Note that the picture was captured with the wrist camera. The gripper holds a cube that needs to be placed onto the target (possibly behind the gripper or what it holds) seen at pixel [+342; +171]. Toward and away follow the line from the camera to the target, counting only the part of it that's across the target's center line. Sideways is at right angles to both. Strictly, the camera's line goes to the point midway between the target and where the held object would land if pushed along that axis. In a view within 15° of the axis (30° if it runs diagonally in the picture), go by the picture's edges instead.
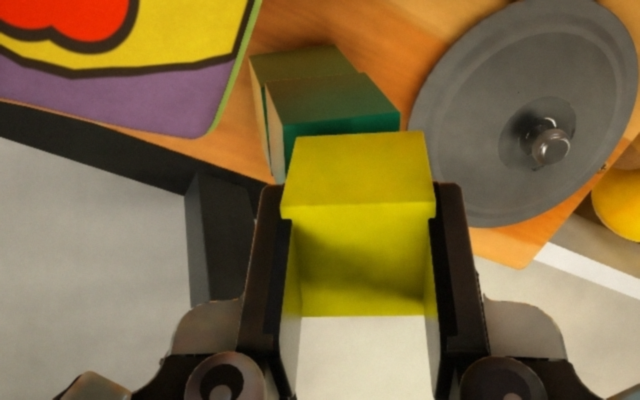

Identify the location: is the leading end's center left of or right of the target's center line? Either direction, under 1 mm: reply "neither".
right

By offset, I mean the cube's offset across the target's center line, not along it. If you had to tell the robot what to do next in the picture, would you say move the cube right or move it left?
I'd say move it left.

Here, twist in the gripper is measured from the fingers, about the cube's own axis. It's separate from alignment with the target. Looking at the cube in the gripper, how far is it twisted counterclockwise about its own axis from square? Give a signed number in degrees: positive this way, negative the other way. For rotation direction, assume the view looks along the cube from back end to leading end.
1

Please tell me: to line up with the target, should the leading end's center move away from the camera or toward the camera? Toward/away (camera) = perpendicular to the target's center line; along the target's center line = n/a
toward

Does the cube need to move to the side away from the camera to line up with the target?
No

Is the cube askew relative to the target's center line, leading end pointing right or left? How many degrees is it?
right, 16 deg

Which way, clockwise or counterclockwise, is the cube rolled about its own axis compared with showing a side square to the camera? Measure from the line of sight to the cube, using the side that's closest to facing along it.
counterclockwise

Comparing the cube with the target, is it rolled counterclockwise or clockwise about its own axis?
counterclockwise

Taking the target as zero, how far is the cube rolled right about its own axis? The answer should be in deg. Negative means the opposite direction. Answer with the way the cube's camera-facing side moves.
-4

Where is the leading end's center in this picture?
[361, 187]

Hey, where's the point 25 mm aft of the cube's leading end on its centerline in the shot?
[360, 253]

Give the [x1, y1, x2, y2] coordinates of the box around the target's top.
[282, 111, 402, 226]

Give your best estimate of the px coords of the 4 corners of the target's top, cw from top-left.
[282, 125], [402, 111], [394, 210], [288, 226]

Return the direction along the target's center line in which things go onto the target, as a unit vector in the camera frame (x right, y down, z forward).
[-0.23, -0.53, 0.81]

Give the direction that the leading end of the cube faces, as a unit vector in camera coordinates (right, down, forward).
[0.07, -0.56, 0.83]

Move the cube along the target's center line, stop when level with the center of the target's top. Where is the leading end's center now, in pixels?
[352, 171]

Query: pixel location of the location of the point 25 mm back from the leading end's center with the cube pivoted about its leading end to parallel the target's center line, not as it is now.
[397, 250]
